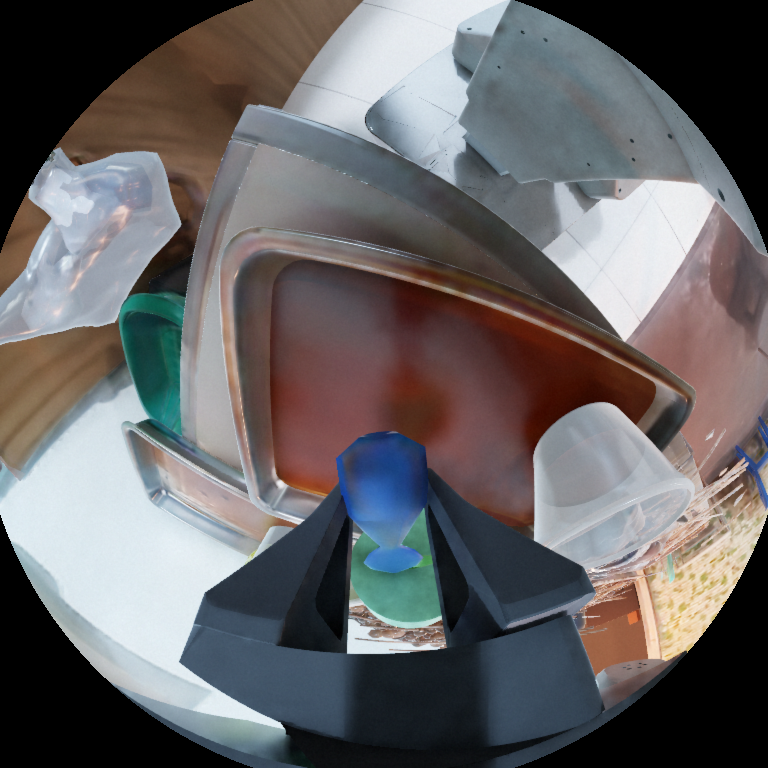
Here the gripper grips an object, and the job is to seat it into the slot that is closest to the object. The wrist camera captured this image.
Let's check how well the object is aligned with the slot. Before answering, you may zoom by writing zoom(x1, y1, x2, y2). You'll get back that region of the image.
zoom(340, 440, 520, 620)
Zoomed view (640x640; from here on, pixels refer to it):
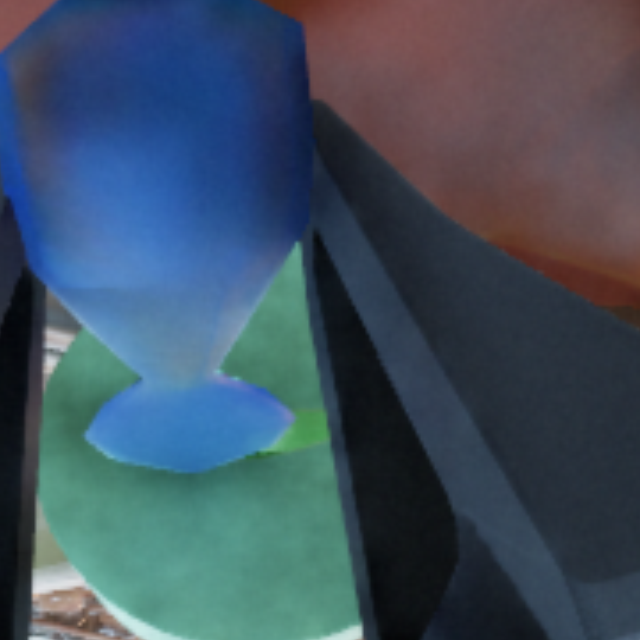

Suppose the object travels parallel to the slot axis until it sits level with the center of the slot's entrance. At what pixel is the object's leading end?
[195, 466]

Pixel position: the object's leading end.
[195, 464]

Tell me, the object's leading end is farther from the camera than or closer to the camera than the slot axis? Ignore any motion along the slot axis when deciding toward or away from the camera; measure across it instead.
Closer

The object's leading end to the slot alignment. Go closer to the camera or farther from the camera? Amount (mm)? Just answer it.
Farther, 5.3 mm

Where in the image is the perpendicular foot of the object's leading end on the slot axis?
[256, 434]

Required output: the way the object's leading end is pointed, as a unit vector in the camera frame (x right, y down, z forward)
[0.06, 0.82, 0.57]

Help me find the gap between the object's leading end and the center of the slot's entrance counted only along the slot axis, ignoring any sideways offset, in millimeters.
1.4 mm

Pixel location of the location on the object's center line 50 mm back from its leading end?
[182, 360]

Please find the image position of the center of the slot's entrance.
[256, 436]
